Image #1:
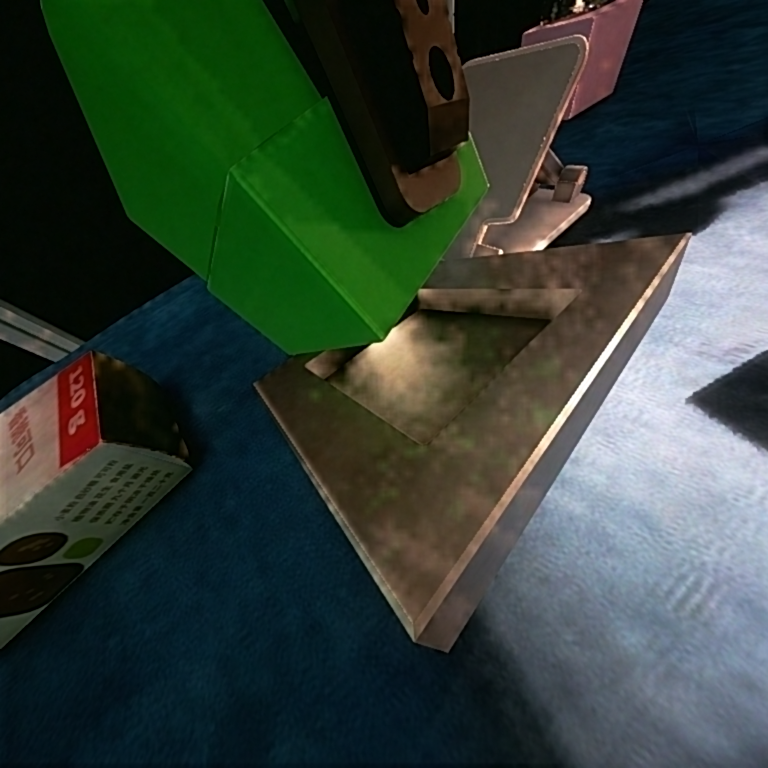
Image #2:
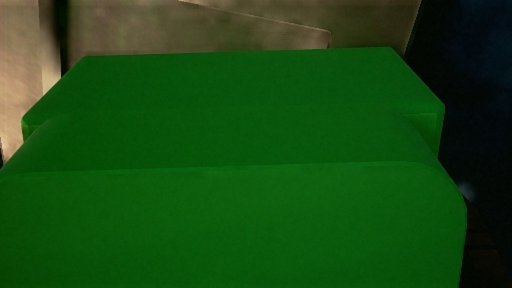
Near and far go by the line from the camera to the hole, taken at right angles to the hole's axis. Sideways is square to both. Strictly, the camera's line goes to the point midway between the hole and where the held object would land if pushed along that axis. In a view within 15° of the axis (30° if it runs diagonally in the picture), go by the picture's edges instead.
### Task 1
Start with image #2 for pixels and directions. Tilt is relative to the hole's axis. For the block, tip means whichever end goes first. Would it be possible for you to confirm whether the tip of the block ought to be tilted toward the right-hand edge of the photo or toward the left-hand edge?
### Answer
It ought to be tilted toward the right-hand edge.

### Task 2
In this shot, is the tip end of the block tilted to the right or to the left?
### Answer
It's tilted to the left.

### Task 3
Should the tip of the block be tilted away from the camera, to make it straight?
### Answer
No

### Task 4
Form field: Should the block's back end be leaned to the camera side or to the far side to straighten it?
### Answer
The back end should be leaned 16° to the far side.

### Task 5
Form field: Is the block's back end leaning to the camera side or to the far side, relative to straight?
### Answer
The back end leans 16° to the camera side.

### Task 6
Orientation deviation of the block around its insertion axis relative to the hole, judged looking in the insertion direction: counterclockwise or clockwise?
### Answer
counterclockwise

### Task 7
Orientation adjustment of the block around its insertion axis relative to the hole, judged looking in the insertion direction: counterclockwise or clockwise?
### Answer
clockwise

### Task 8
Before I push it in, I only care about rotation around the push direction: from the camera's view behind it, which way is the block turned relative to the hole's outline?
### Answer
Counterclockwise

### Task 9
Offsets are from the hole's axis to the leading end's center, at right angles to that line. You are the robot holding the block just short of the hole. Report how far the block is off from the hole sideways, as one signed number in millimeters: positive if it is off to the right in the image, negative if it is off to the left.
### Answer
+20.3 mm
